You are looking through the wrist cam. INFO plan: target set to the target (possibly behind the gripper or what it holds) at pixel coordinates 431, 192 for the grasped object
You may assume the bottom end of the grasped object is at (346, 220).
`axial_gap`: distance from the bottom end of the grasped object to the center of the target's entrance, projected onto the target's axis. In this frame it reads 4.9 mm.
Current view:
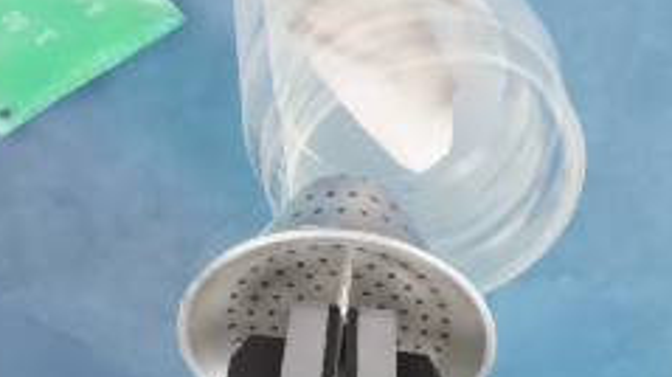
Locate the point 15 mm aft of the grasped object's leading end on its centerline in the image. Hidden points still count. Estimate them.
(340, 286)
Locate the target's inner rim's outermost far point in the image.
(457, 294)
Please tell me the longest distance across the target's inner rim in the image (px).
285 px
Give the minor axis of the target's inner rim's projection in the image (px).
227 px
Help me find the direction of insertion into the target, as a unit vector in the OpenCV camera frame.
[-0.14, -0.55, 0.82]
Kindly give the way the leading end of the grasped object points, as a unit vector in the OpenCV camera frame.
[0.05, -0.64, 0.76]
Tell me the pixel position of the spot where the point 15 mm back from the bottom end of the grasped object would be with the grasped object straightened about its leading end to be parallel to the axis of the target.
(358, 278)
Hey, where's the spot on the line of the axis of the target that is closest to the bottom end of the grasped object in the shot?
(437, 208)
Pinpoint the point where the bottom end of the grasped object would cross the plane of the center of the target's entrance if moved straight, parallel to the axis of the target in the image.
(343, 203)
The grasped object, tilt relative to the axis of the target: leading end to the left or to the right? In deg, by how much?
right, 12°
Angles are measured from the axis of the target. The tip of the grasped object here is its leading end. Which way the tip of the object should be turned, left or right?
It should be turned to the left.
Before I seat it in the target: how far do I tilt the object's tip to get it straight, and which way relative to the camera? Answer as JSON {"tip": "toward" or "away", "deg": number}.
{"tip": "away", "deg": 4}
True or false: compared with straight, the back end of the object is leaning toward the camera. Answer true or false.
false
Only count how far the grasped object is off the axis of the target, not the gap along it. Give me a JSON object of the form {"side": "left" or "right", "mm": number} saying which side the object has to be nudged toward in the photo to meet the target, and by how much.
{"side": "right", "mm": 15.2}
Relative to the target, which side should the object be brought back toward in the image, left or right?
Right
